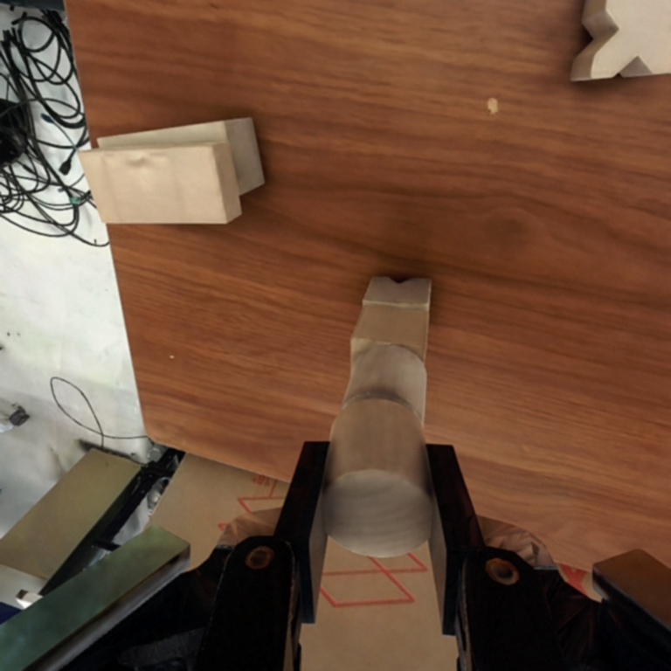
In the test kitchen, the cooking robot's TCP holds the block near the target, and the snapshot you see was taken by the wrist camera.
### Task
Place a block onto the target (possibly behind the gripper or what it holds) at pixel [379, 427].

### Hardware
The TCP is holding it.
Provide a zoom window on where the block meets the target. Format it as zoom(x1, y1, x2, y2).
zoom(250, 330, 520, 600)
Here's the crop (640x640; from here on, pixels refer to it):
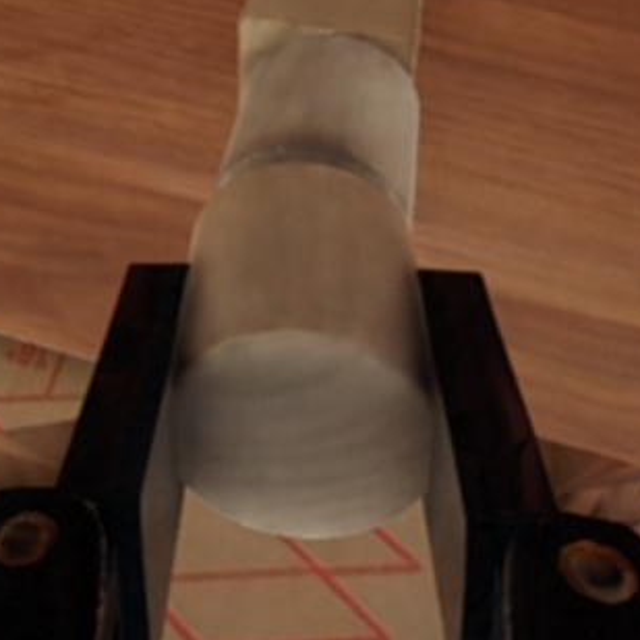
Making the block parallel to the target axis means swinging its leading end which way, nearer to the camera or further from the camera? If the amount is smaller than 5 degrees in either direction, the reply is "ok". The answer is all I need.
nearer
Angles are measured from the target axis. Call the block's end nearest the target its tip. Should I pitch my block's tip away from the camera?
No.
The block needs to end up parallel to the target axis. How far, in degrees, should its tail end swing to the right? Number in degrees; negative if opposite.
-7
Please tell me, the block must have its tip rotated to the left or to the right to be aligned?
To the right.
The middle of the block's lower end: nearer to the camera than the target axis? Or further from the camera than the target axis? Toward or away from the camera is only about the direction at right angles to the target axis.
nearer
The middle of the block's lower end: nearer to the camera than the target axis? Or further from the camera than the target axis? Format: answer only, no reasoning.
nearer
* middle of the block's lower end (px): [301, 253]
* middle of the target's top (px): [307, 230]
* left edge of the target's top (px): [208, 207]
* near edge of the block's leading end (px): [318, 160]
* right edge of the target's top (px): [408, 254]
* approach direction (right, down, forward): [0.23, -0.51, 0.83]
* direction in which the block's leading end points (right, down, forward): [0.10, -0.41, 0.91]
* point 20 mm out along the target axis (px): [284, 343]
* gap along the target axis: 10 mm
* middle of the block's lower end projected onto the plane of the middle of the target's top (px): [312, 201]
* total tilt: 10 degrees
